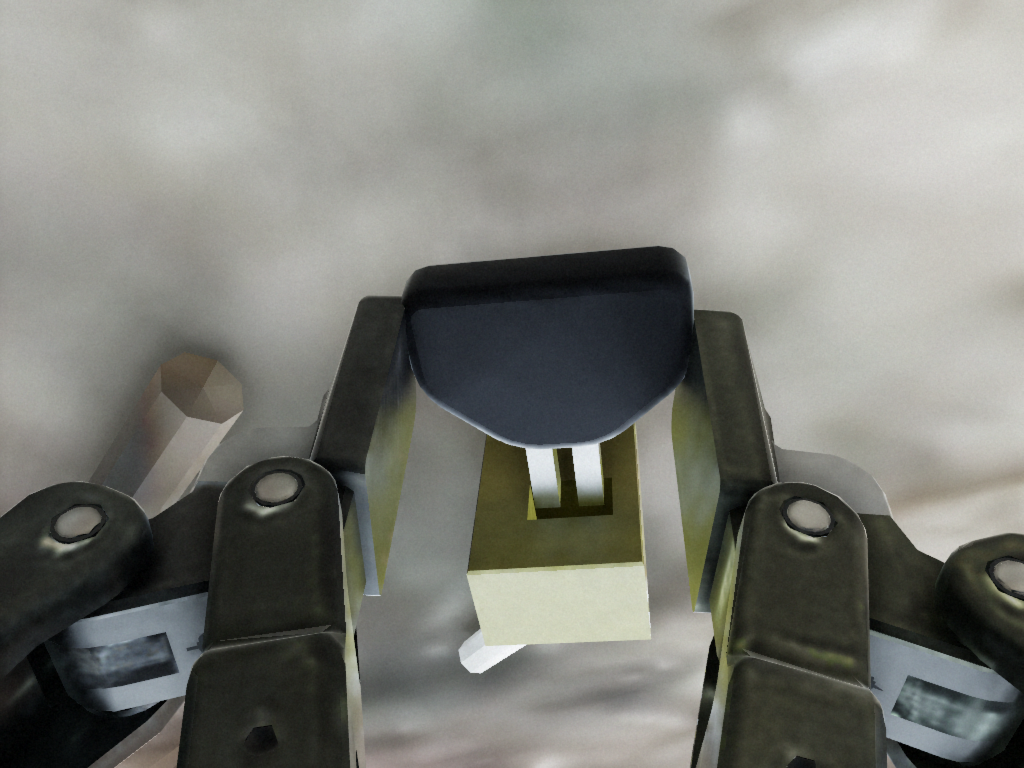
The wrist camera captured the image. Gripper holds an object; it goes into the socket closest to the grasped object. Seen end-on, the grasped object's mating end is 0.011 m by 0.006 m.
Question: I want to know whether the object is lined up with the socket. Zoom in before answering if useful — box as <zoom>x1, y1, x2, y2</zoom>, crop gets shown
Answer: <zoom>440, 260, 720, 540</zoom>
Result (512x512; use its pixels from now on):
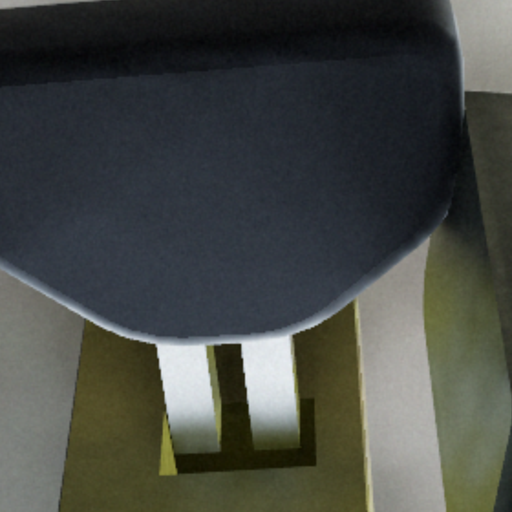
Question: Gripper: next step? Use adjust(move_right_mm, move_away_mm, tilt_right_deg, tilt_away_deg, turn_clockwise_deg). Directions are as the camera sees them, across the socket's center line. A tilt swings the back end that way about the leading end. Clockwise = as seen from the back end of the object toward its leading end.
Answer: adjust(0.0, 0.1, -1, 0, 0)
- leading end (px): (237, 427)
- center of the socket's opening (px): (238, 435)
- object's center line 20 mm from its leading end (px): (214, 249)
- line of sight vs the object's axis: 47°
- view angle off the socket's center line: 47°
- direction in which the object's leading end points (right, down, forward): [0.13, 0.80, 0.59]
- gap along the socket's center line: 1 mm
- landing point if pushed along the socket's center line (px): (238, 436)
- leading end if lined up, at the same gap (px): (236, 426)
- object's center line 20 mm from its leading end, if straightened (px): (209, 248)
